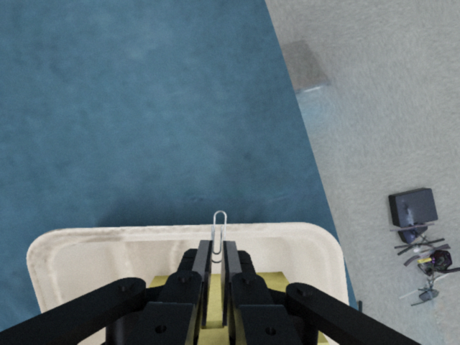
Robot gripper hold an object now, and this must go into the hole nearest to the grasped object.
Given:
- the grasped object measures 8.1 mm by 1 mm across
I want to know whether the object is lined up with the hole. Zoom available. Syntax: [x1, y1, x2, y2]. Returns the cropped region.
[120, 155, 310, 345]
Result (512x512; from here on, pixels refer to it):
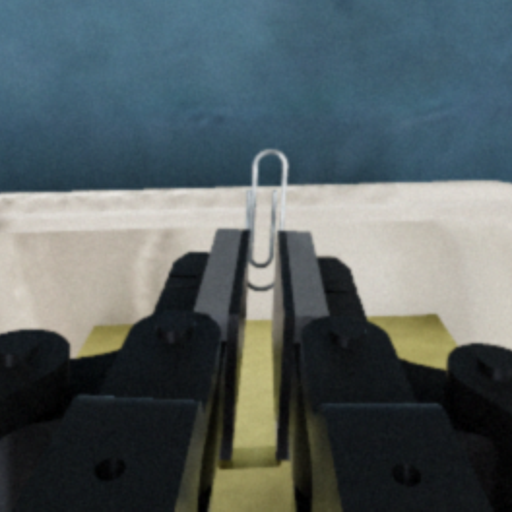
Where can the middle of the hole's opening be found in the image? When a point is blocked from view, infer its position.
[249, 457]
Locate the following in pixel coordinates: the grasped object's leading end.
[260, 291]
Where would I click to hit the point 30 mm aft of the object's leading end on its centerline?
[269, 149]
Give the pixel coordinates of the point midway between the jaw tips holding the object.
[260, 292]
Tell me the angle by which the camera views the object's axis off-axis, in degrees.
61 degrees
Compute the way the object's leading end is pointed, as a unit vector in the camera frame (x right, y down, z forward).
[-0.06, 0.99, 0.13]
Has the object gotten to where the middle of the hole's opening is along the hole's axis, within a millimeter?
No
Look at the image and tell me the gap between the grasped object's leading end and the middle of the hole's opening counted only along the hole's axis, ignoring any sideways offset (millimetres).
34.5 mm
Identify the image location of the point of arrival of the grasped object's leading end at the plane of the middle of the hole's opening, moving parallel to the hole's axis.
[261, 458]
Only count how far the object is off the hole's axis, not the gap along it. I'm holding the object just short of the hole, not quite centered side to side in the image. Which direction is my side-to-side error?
Rightward.
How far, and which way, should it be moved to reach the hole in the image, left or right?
2.6 mm left
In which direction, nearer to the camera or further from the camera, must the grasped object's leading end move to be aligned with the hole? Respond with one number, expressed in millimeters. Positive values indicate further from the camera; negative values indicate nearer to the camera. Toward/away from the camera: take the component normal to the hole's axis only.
+0.5
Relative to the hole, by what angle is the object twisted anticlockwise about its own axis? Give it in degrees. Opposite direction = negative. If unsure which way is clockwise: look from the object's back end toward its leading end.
+5
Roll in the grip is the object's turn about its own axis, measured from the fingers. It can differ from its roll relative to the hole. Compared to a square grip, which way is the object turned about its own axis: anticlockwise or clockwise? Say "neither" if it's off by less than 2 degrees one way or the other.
Anticlockwise
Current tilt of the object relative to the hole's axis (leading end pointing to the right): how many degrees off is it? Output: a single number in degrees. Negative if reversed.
-4
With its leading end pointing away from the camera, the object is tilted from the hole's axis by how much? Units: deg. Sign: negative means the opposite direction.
+7
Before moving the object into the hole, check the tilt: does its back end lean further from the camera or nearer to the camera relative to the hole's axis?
Nearer
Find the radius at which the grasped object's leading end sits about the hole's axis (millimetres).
2.6 mm
